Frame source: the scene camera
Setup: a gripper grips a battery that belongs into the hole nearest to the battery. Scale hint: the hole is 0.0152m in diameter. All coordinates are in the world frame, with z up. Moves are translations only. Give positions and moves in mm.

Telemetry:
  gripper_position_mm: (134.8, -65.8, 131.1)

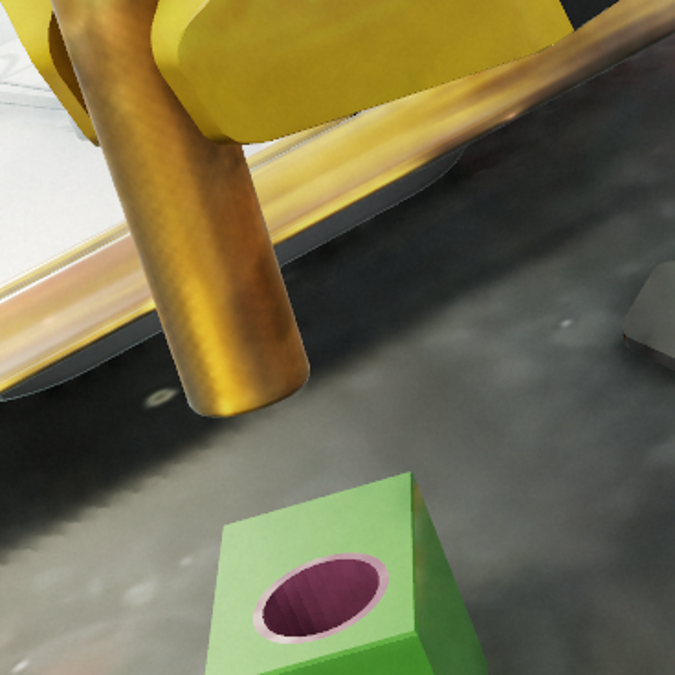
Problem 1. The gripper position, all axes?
(134.8, -65.8, 131.1)
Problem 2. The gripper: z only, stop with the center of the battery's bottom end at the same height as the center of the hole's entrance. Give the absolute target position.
(134.8, -65.8, 100.6)
